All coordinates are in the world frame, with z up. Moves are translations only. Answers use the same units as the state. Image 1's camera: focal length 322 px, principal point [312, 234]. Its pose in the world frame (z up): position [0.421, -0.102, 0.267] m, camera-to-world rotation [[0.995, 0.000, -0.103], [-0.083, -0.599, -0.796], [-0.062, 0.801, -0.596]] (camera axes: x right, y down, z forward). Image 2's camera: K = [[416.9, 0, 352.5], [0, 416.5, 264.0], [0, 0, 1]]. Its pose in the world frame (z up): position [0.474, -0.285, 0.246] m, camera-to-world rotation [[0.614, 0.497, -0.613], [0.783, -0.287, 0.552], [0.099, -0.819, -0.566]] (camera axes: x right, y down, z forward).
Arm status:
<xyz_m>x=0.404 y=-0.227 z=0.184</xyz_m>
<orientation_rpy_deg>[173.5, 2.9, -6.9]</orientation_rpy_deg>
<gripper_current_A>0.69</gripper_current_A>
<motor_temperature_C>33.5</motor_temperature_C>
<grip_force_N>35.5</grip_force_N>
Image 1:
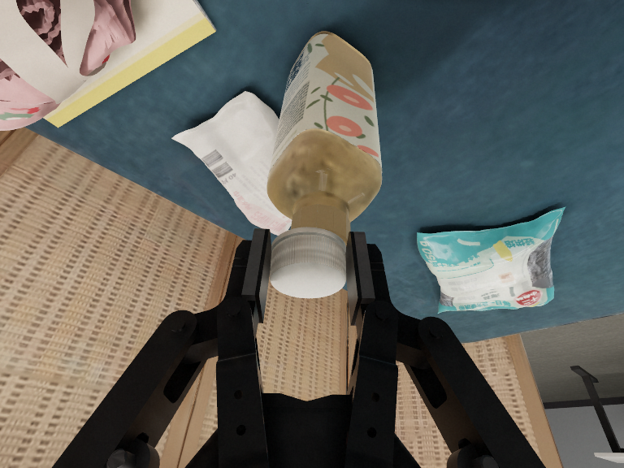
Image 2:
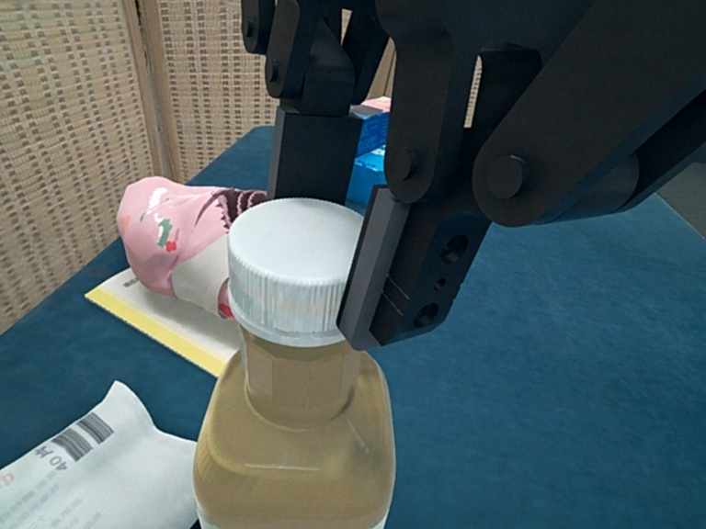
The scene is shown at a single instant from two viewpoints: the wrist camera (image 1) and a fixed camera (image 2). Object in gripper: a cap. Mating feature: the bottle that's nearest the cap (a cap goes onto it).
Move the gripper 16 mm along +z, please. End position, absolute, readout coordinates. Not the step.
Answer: x=0.404 y=-0.227 z=0.200
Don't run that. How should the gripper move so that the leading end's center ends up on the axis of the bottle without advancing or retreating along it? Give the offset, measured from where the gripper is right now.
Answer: x=0.005 y=-0.003 z=0.000
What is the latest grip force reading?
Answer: 35.5 N
